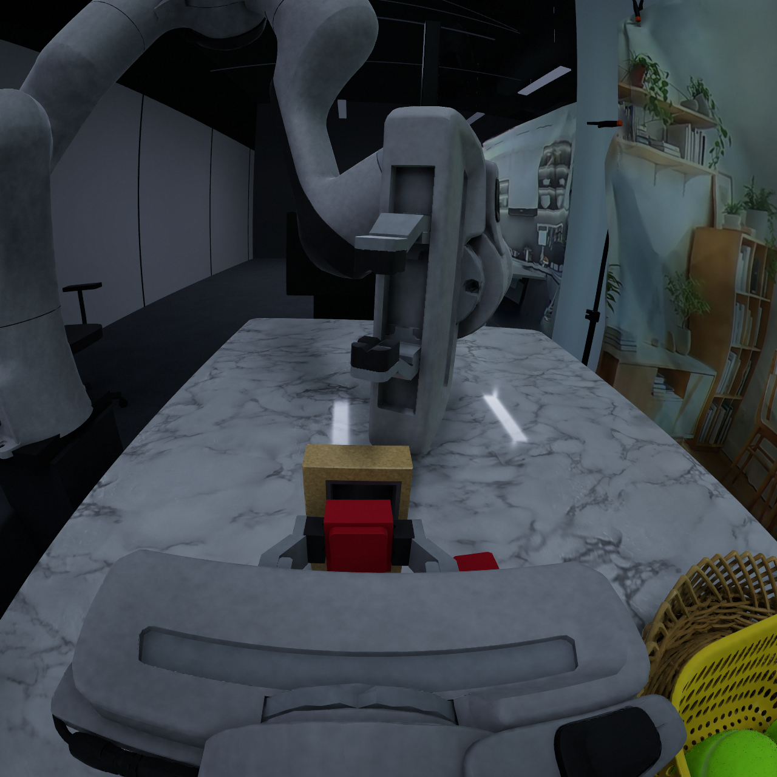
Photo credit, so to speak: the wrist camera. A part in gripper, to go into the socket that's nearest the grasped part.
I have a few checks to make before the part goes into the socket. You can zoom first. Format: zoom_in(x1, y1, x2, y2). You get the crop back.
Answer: zoom_in(270, 460, 410, 600)
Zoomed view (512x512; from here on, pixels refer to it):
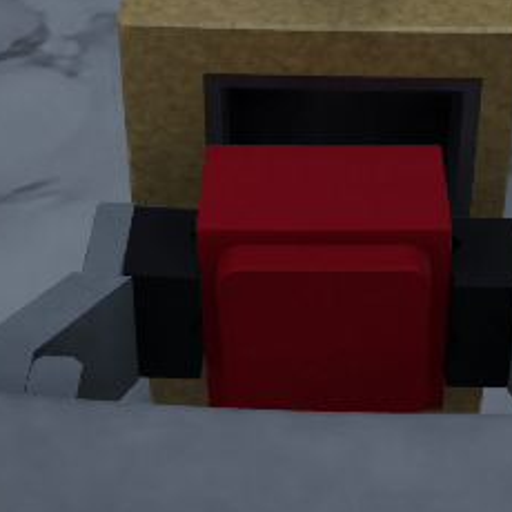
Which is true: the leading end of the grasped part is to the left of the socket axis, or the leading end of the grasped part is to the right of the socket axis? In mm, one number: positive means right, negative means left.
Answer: -2
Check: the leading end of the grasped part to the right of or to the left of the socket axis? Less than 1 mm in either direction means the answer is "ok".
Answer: left
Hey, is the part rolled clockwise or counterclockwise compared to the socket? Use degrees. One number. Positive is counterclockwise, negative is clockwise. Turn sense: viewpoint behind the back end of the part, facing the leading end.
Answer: 1
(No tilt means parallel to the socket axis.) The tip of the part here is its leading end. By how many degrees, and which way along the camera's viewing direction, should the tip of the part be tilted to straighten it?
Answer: 6° toward the camera
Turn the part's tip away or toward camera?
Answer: toward
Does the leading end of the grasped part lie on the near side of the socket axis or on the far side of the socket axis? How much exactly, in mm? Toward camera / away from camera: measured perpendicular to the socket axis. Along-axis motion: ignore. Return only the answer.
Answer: 0 mm
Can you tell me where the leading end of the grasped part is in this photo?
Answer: (324, 237)
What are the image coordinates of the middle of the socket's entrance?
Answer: (340, 180)
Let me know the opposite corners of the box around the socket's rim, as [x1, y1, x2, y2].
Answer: [220, 87, 464, 263]
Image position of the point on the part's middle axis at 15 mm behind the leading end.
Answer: (324, 305)
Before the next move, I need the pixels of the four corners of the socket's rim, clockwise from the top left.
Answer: (220, 87), (464, 91), (449, 263), (227, 260)
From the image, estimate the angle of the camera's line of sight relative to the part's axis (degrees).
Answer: 37
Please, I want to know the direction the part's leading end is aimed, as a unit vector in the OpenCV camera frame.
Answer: [-0.07, -0.31, 0.95]
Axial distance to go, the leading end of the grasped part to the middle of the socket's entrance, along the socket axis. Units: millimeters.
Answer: 12 mm
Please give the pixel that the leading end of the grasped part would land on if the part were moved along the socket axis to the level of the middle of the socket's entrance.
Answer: (324, 179)
